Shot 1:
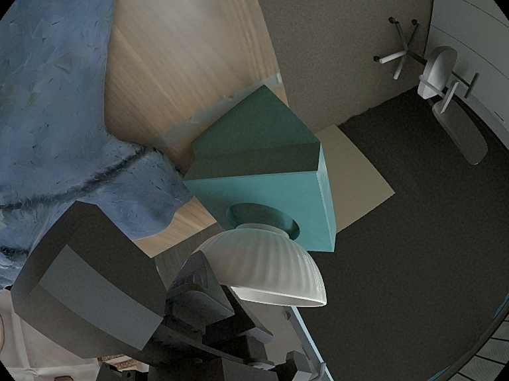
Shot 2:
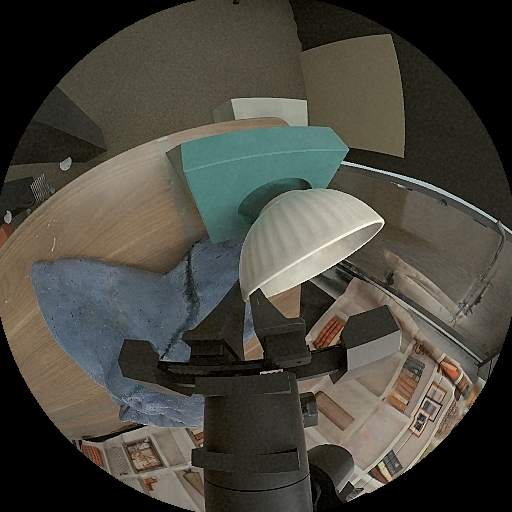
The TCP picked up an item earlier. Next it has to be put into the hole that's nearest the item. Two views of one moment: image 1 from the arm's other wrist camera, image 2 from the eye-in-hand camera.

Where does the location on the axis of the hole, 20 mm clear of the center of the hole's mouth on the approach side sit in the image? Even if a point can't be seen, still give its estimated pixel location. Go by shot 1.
(256, 242)
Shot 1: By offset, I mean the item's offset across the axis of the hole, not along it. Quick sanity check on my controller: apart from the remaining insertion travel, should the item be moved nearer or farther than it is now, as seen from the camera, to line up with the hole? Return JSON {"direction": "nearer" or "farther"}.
{"direction": "nearer"}
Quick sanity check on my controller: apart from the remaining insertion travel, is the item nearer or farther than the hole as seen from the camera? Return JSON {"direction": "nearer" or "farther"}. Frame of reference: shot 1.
{"direction": "farther"}
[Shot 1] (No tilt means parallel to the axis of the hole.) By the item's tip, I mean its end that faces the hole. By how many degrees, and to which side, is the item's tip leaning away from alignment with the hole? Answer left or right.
6 degrees, left
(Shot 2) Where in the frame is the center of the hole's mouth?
(276, 204)
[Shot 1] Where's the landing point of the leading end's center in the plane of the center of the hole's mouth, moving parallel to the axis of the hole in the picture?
(264, 228)
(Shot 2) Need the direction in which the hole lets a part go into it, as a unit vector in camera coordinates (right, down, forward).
[-0.31, -0.91, 0.27]
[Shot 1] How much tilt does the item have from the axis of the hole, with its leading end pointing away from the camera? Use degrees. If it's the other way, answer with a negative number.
-3
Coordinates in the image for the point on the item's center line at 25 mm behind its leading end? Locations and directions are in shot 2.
(296, 230)
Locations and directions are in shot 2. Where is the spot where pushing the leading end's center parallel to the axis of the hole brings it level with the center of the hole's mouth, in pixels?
(280, 203)
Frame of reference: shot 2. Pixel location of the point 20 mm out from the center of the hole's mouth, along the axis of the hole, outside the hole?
(283, 221)
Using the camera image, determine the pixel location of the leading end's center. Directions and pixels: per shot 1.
(262, 235)
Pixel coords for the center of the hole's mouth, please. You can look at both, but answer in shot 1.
(262, 225)
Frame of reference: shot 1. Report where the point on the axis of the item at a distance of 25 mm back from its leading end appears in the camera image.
(258, 257)
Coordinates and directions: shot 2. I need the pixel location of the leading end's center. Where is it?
(283, 209)
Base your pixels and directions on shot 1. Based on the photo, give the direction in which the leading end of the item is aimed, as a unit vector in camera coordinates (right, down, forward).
[0.18, -0.82, 0.54]
